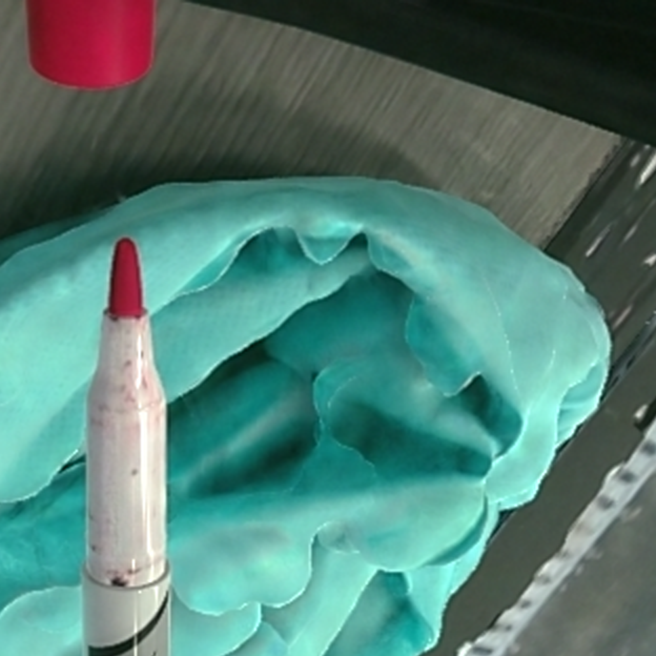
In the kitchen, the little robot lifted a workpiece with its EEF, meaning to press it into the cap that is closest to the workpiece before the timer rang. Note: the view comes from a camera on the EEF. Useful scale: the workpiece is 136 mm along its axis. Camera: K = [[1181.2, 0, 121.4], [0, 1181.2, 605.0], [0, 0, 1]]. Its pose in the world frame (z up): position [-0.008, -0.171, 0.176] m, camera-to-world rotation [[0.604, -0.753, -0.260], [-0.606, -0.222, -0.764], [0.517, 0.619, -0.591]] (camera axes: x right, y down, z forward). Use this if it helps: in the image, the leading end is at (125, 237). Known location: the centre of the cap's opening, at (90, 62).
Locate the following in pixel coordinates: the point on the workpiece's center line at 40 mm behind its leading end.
(126, 596)

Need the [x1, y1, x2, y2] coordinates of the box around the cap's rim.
[38, 40, 142, 85]

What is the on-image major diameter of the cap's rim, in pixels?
104 px

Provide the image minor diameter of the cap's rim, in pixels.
45 px

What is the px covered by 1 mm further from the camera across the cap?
5.0

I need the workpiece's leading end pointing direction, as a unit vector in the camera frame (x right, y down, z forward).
[0.00, -0.84, -0.54]

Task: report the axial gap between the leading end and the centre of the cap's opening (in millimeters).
14.5 mm

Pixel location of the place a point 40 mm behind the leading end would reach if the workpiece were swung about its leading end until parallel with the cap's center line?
(119, 539)

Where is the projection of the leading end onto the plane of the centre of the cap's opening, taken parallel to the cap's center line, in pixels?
(128, 84)

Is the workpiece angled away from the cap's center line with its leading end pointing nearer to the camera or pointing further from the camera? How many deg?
further, 15°

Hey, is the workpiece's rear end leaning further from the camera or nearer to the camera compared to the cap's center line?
nearer

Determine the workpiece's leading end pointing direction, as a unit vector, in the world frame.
[0.77, 0.60, -0.20]

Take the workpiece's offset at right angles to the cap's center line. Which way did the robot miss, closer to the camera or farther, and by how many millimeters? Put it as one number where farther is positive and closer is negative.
-4.3 mm

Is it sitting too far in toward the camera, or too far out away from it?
Too far in toward the camera

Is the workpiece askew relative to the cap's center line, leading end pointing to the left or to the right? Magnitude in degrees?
left, 1°

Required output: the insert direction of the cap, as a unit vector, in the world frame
[0.70, 0.71, 0.03]

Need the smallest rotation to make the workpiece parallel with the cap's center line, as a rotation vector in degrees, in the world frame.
[9, -10, 7]
